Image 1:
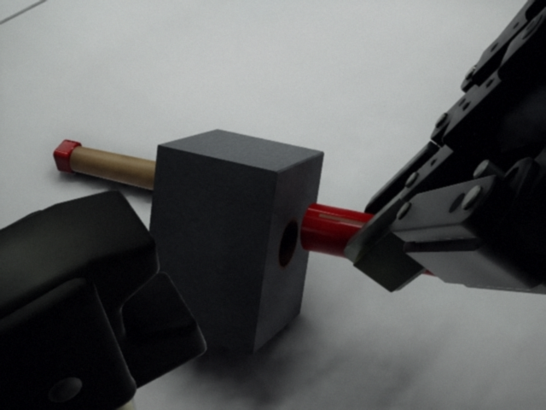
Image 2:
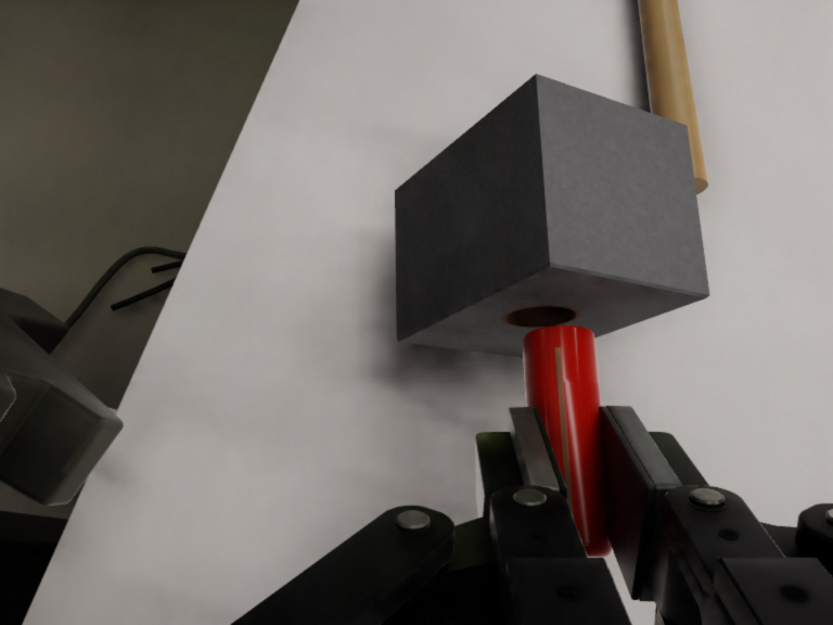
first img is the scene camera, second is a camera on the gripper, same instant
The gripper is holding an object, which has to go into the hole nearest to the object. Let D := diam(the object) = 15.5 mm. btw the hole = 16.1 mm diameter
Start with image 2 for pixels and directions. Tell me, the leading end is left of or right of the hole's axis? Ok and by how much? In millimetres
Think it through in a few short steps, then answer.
Leading end at (557, 336), hole at (540, 317)
Gap along the axis ≈ 7.0 mm
Pushed straight in, it lands at (555, 306)
Its miss has a component of 15.8 px right
Scale that way ≈ 4.53 px/mm
Offset = 15.8 / 4.53 = 3.5 mm
Answer: right, 3.5 mm

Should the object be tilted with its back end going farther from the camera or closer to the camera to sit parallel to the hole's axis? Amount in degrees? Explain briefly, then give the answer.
If it were straight, the object would be seen about 75° from end-on
It's seen about 71° from end-on
Its back end leans 75 - 71 = 4° closer to the camera, so its leading end points farther from the camera
Answer: farther, 4°

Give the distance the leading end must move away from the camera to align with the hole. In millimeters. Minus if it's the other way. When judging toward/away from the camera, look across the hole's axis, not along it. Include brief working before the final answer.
Image 2: leading end at (557, 336), hole at (540, 317)
Image 1: leading end at (309, 226), hole at (288, 243)
Let g be the gap along the axis, d the offset away from image 2's camera, and s the offset to the right in image 2
s ≈ 3.5 mm
In image 2 it looks 4.5 mm out along the axis: 0.96 g + 0.29 d = 4.5
In image 1 it looks -6.9 mm across the axis (down is positive): 0.53 d - 0.85 s = -6.9
Solving: g = 6.9 mm, d = -7.4 mm
Answer: 7.4

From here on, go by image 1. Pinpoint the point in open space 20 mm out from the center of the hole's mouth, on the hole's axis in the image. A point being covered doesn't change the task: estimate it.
(345, 257)

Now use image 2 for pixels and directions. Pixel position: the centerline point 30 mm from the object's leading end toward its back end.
(568, 476)

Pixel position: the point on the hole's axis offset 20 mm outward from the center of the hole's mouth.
(546, 403)

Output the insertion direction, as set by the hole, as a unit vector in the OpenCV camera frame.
[-0.02, -0.95, 0.30]

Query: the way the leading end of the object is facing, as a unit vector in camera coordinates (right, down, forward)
[-0.01, -0.93, 0.36]

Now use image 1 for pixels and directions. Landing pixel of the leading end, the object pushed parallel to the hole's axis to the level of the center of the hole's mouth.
(289, 221)

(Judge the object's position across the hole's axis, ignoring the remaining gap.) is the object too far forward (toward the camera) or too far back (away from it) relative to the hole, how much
too far forward, 4.4 mm

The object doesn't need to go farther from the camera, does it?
Yes, it does.
